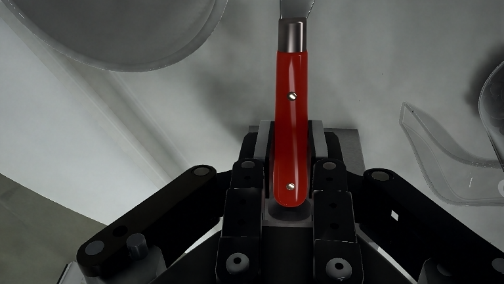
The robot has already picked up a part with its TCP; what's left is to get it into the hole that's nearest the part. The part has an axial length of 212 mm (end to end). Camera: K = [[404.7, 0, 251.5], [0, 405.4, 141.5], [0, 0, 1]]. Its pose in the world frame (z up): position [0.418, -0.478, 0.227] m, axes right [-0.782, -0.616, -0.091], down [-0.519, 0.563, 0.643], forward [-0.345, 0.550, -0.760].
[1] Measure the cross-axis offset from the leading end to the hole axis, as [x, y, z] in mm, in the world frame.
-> [0.0, 0.0, 0.5]
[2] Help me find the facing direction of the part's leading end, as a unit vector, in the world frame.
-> [-0.65, 0.74, 0.17]
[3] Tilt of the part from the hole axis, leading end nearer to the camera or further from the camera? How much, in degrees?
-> 10° nearer
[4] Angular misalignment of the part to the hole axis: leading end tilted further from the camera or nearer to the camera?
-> Nearer
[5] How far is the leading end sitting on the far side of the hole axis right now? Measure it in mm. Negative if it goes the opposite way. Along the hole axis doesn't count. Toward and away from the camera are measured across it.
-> 0.5
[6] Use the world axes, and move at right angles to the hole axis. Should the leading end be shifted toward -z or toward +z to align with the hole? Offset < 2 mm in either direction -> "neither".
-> neither
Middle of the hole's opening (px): [289, 208]
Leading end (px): [289, 204]
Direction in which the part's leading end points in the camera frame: [0.03, 0.86, 0.50]
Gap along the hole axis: 2.6 mm
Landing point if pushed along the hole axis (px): [289, 207]
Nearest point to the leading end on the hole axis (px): [289, 205]
